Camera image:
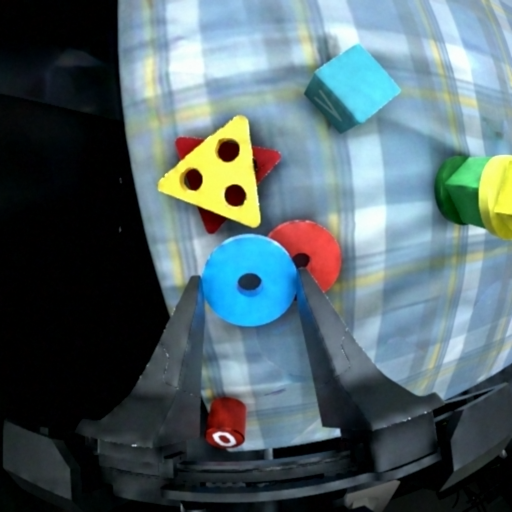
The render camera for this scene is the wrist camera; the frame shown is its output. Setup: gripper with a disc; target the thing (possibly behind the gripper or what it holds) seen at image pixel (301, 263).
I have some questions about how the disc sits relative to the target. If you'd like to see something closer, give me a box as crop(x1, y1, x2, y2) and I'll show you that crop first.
crop(120, 100, 420, 400)
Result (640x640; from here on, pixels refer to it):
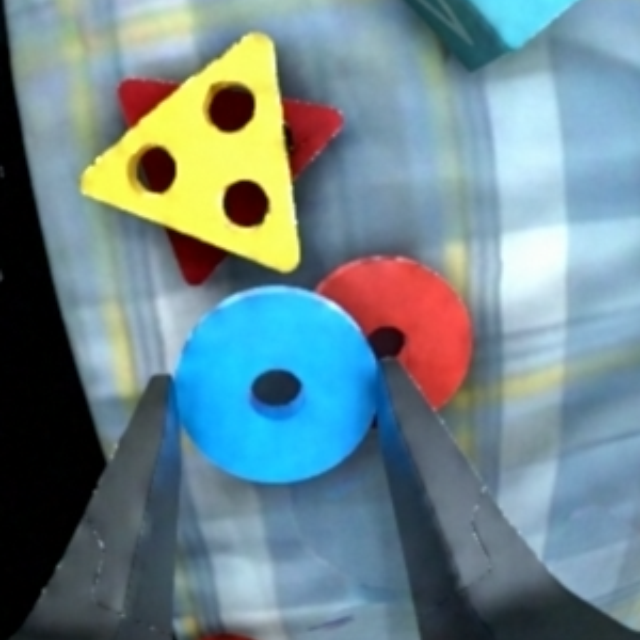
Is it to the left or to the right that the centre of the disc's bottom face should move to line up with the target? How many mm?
26.9 mm right
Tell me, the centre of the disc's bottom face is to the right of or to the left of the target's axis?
left
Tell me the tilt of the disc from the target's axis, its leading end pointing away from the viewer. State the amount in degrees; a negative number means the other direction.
-1
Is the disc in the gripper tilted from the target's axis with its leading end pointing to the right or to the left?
left
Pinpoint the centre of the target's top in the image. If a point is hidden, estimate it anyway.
[386, 349]
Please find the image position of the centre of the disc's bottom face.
[276, 381]
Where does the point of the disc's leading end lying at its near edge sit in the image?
[255, 287]
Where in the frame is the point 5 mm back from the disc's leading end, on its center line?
[276, 390]
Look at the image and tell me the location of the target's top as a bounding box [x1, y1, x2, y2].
[298, 260, 471, 428]
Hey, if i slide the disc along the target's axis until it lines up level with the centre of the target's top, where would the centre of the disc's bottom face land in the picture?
[277, 364]
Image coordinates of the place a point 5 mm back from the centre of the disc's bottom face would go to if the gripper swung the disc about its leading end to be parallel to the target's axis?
[275, 390]
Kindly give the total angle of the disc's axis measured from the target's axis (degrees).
4
